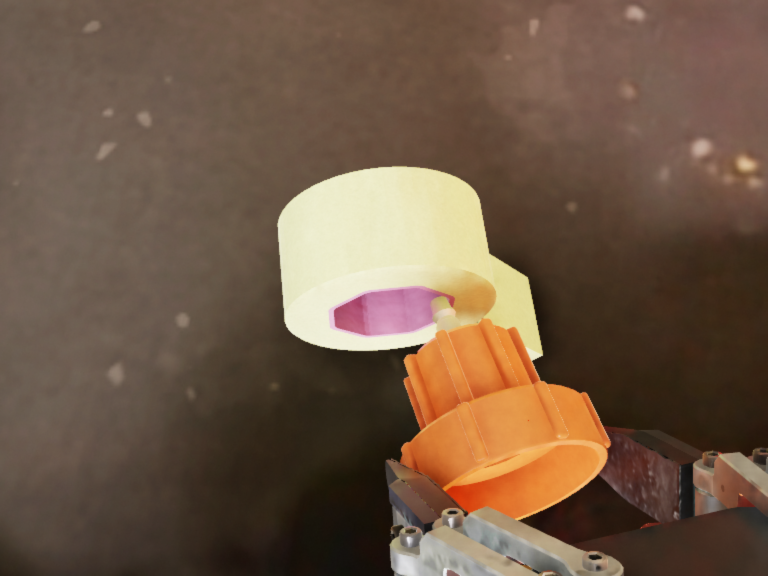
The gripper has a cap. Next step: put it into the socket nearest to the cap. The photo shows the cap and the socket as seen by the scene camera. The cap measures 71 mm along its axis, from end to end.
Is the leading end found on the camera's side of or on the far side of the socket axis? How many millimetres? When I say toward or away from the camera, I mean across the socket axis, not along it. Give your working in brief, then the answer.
Leading end at (438, 301), socket at (391, 313)
Gap along the axis ≈ 3.0 mm
Pushed straight in, it lands at (437, 293)
Its miss has a component of 13.2 px towards the camera
Scale that way ≈ 1.1 px/mm
Offset = 13.2 / 1.1 = 12.0 mm
Answer: Camera's side, 12.0 mm

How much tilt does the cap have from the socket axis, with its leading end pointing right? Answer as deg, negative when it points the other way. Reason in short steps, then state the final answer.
Leading end at (438, 301)
50 mm back along its center line: (489, 429)
If it were straight, that would be at (459, 444)
The difference has a component of 30.5 px right
At about 3.17 px/mm, that's 30.5 / 3.17 = 9.6 mm
Its tail end leans asin(9.6 / 50) = 11° that way, so its leading end points left
Answer: -11

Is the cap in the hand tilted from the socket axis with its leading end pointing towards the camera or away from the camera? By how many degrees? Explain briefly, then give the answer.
If it were straight, the cap would be seen about 68° from end-on
It's seen about 59° from end-on
Its tail end leans 68 - 59 = 9° towards the camera, so its leading end points away from the camera
Answer: Away, 9°
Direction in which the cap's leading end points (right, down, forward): [-0.29, -0.79, 0.54]
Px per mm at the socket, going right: 2.8
